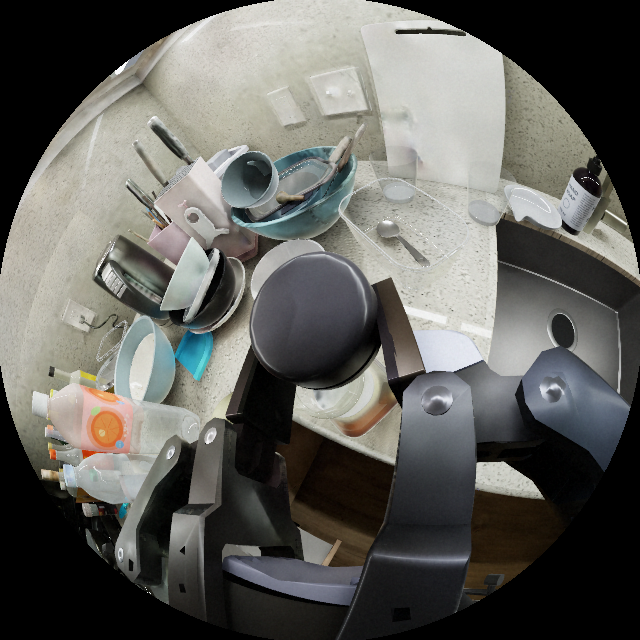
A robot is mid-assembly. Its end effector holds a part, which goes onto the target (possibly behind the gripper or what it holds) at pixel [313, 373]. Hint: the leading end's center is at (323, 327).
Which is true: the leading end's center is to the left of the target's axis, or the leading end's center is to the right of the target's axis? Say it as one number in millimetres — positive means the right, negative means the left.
+11.6
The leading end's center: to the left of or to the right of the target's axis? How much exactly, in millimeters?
11.6 mm right
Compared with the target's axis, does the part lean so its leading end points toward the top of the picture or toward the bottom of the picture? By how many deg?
0.3° up
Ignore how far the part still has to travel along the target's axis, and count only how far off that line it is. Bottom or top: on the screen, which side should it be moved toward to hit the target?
bottom
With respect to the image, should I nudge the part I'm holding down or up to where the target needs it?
down
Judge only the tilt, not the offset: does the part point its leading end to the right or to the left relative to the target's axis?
right
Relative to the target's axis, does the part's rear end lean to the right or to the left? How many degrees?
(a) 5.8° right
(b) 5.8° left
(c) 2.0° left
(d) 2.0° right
b
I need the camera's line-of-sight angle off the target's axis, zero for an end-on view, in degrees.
23.0
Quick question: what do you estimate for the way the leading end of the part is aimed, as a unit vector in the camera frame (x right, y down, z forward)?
[0.42, 0.35, 0.83]
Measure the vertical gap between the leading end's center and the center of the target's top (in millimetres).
22.1
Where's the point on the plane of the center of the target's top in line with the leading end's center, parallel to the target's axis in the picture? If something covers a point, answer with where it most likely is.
(340, 345)
